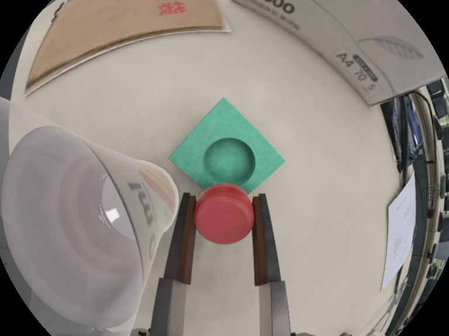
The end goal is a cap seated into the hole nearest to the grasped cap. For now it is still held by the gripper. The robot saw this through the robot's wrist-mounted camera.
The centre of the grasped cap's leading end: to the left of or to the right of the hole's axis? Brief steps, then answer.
Leading end at (224, 207), hole at (228, 164)
Gap along the axis ≈ 14.2 mm
Pushed straight in, it lands at (224, 195)
Its miss has a component of 3.7 px to the left
Scale that way ≈ 1.55 px/mm
Offset = 3.7 / 1.55 = 2.4 mm
Final answer: Left

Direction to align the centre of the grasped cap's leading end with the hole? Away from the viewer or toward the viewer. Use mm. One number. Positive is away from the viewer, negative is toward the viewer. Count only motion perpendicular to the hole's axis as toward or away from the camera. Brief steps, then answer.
Leading end at (224, 207), hole at (228, 164)
Gap along the axis ≈ 14.2 mm
Pushed straight in, it lands at (224, 195)
Its miss has a component of 31.7 px away from the viewer
Scale that way ≈ 1.41 px/mm
Offset = 31.7 / 1.41 = 22.5 mm
Final answer: -22.5

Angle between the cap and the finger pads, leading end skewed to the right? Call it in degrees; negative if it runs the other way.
0
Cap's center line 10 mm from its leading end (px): (224, 215)
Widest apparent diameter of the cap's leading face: 53 px
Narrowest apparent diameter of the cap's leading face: 46 px
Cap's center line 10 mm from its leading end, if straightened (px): (224, 217)
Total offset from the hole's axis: 22.6 mm
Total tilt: 5 degrees
